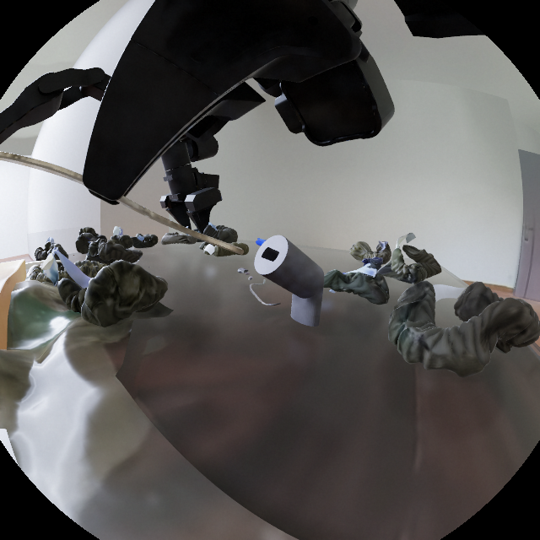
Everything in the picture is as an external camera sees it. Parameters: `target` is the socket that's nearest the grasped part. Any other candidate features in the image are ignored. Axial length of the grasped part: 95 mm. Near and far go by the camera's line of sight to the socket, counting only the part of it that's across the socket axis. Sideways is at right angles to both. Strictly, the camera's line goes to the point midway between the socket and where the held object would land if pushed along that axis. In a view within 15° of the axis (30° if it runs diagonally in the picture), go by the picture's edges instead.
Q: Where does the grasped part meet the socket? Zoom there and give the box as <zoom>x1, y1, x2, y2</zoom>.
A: <zoom>140, 170, 320, 350</zoom>
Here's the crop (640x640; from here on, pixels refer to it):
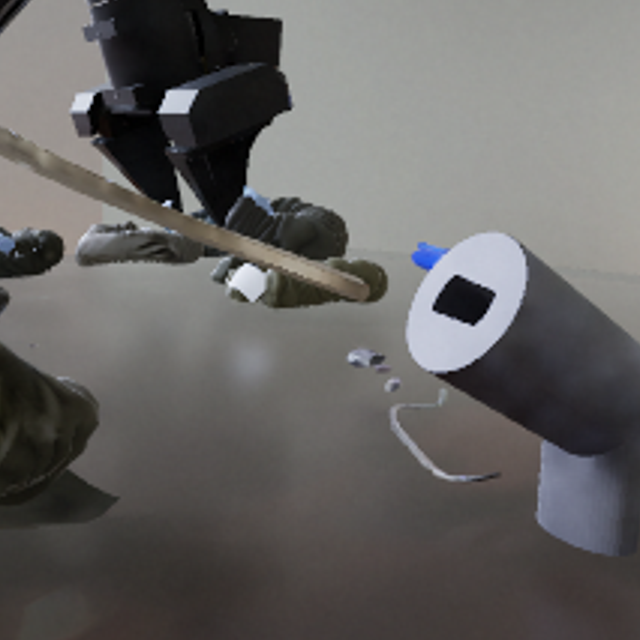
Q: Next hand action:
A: Tilt the grasped part's back end 8 deg up in the image, pivoting on its leading end. Move the grasped part 4.6 mm up in the image and 3.6 mm farther from the camera. Then guide it straight in.
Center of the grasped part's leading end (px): [368, 292]
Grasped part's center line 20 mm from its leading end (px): [175, 213]
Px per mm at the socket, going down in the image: 9.4
